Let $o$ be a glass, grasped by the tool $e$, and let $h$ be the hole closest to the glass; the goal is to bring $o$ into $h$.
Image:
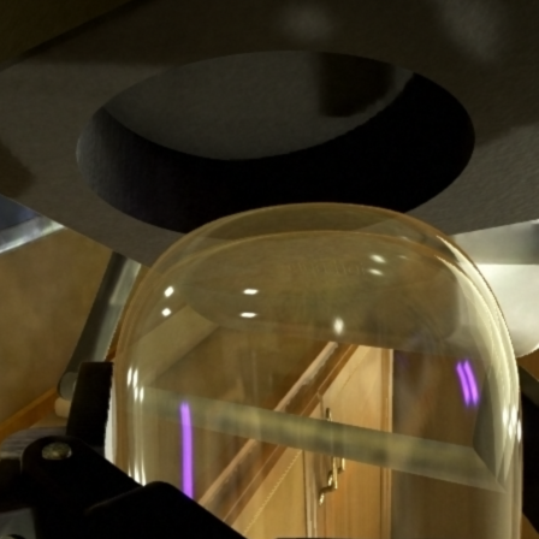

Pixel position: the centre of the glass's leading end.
(300, 240)

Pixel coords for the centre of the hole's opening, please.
(267, 170)

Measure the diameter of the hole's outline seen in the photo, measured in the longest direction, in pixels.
397 px

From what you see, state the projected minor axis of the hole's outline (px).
189 px

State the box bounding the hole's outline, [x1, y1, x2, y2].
[77, 50, 474, 240]

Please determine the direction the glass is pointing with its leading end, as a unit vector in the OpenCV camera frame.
[0.01, -0.98, 0.17]

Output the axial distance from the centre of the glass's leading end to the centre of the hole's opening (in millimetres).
14.4 mm

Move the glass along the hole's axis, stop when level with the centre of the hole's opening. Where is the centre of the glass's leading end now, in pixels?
(300, 181)

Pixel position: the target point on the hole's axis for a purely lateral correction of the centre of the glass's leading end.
(266, 230)

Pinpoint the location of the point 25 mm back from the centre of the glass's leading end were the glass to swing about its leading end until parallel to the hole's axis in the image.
(301, 348)

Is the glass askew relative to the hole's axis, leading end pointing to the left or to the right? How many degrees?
left, 1 degree

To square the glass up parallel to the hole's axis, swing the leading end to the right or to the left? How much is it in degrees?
right, 1 degree

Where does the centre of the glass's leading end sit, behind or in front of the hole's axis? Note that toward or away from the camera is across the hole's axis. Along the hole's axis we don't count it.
behind

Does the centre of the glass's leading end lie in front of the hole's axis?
no

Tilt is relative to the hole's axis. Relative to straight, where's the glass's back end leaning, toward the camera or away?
It's leaning away from the camera.

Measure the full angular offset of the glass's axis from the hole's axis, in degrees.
3 degrees
